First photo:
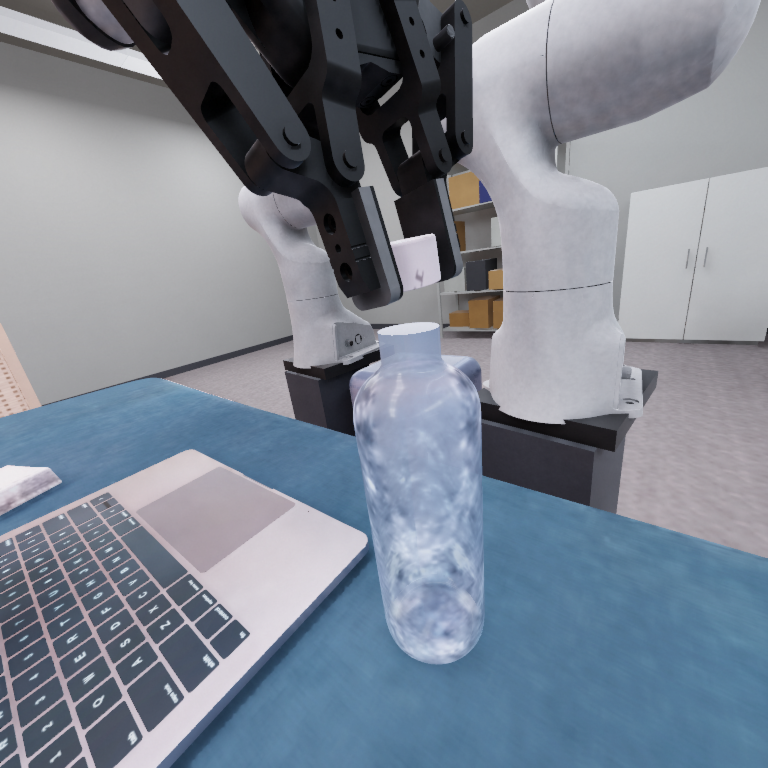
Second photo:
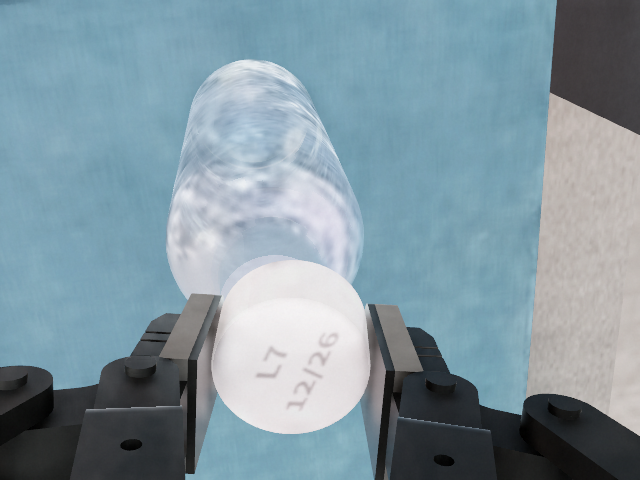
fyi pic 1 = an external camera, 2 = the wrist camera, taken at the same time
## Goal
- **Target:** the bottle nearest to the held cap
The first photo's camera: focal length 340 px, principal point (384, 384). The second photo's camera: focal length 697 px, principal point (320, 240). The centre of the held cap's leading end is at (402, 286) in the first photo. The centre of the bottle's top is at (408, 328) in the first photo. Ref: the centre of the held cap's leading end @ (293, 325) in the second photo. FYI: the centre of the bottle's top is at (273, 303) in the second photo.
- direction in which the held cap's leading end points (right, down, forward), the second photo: [-0.02, -0.39, 0.92]
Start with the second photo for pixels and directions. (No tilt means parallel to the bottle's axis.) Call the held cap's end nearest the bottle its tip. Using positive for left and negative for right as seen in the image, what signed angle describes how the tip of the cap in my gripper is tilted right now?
-6.2°
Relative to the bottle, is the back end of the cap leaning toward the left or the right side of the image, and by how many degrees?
Toward the left side, 6.2 degrees
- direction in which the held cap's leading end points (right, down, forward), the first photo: [0.20, 0.90, 0.39]
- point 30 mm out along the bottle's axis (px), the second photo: (283, 374)
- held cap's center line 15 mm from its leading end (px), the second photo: (291, 363)
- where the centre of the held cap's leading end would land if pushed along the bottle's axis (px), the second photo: (286, 290)
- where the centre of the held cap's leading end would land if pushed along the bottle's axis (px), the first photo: (406, 326)
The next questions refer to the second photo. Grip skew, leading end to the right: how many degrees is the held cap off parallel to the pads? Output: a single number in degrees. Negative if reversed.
-0.5
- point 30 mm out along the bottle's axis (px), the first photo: (400, 252)
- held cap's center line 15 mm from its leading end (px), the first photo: (395, 248)
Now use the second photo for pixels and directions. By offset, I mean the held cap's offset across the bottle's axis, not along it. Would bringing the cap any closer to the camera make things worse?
Yes
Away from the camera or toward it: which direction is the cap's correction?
Away from the camera.
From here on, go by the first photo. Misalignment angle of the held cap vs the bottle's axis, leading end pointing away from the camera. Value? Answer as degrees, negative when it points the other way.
4.7
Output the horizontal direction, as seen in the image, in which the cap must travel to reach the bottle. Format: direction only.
right
